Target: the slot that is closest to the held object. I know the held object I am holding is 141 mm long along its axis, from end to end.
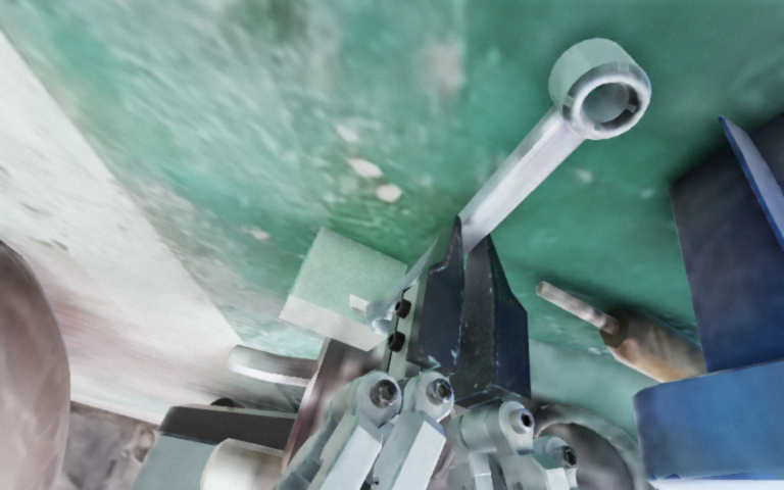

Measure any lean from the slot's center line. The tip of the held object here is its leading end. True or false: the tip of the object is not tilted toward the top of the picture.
True

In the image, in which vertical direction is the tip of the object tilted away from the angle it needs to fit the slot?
Down

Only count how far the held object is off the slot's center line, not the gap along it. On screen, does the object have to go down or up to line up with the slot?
Up

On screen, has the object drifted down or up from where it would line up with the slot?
Down

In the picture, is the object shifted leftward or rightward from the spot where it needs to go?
It's shifted rightward.

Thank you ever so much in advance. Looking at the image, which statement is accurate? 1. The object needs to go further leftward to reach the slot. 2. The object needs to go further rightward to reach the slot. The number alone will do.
1

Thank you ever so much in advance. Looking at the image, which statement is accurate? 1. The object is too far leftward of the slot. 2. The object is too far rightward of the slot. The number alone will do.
2

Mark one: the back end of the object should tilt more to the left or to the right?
left

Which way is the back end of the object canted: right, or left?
It's canted right.
